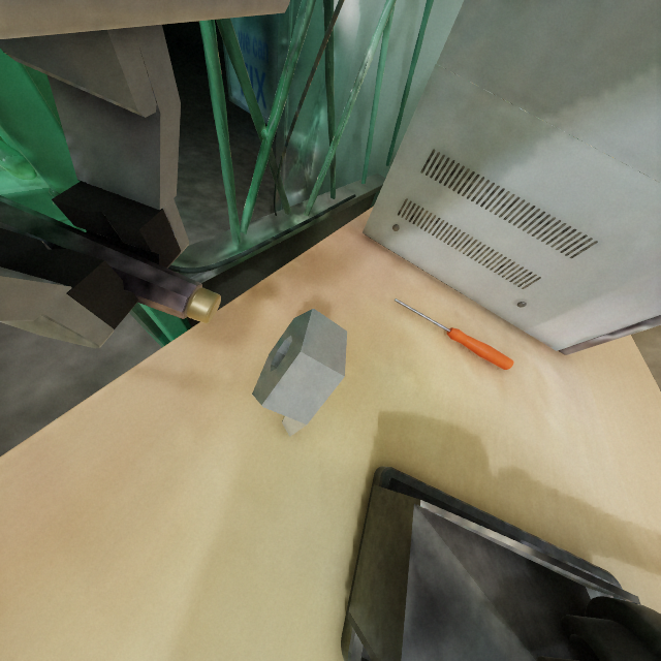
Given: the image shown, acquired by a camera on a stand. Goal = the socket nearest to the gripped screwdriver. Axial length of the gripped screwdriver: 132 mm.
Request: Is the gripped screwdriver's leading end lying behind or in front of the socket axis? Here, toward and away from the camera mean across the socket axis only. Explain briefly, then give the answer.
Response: Leading end at (215, 309), socket at (280, 353)
Gap along the axis ≈ 26.4 mm
Pushed straight in, it lands at (287, 349)
Its miss has a component of 4.0 px toward the viewer
Scale that way ≈ 0.63 px/mm
Offset = 4.0 / 0.63 = 6.3 mm
Answer: In front
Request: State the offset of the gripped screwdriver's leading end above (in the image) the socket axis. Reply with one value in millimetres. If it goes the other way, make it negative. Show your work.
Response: Leading end at (215, 309), socket at (280, 353)
Gap along the axis ≈ 26.4 mm
Pushed straight in, it lands at (287, 349)
Its miss has a component of 5.9 px toward the top of the picture
Scale that way ≈ 2.72 px/mm
Offset = 5.9 / 2.72 = 2.2 mm
Answer: 2.2
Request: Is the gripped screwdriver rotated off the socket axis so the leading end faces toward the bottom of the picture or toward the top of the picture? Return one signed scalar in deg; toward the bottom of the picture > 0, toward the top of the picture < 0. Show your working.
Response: Leading end at (215, 309)
30 mm back along its center line: (92, 260)
If it were straight, that would be at (98, 245)
The difference has a component of 16.5 px toward the bottom of the picture
At about 4.09 px/mm, that's 16.5 / 4.09 = 4.0 mm
Its tail end leans asin(4.0 / 30) = 8° that way, so its leading end points toward the top of the picture
Answer: -8
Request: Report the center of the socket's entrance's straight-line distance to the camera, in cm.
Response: 8.0 cm
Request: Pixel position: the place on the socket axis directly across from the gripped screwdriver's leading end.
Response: (213, 316)
